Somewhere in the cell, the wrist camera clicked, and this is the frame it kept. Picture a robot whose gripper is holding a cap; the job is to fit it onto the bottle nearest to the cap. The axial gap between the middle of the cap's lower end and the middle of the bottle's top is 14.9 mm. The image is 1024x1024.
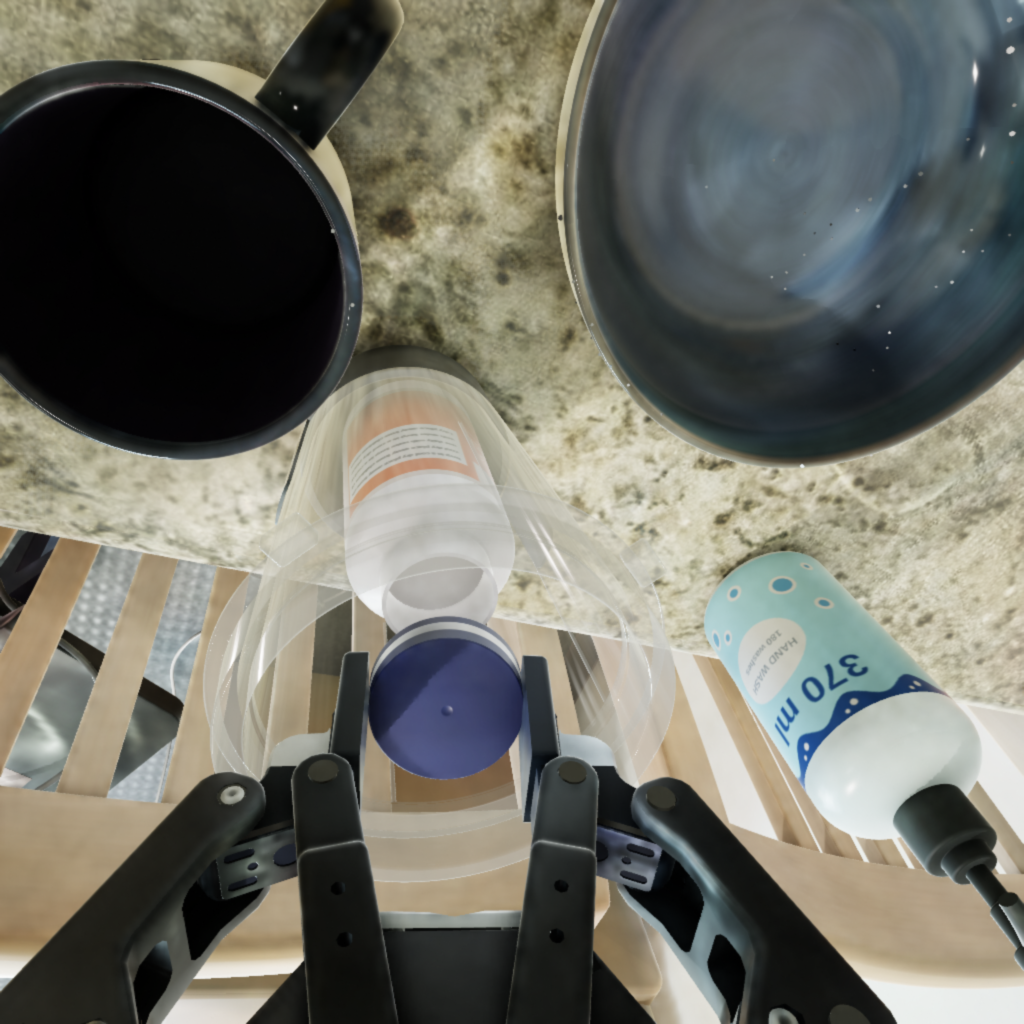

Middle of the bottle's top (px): (440, 601)
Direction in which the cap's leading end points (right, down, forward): [-0.10, -0.23, 0.97]
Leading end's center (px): (446, 686)
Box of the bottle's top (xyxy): [381, 552, 497, 646]
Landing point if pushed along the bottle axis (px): (439, 649)
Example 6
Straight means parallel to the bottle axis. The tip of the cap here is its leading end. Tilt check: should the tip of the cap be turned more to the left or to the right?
left
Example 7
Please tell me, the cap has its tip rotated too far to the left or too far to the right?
Too far to the right.
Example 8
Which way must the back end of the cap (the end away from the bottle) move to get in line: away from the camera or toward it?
Away from the camera
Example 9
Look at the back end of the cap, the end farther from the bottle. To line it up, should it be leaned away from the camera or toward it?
Away
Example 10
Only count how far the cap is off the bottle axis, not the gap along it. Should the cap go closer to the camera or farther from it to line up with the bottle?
Closer
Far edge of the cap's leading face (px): (457, 752)
